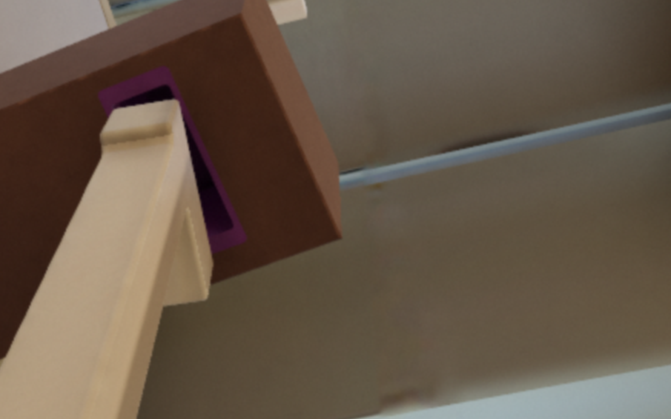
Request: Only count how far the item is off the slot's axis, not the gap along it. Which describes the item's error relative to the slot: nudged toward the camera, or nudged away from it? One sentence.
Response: It's nudged toward the camera.

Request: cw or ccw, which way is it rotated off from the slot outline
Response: cw
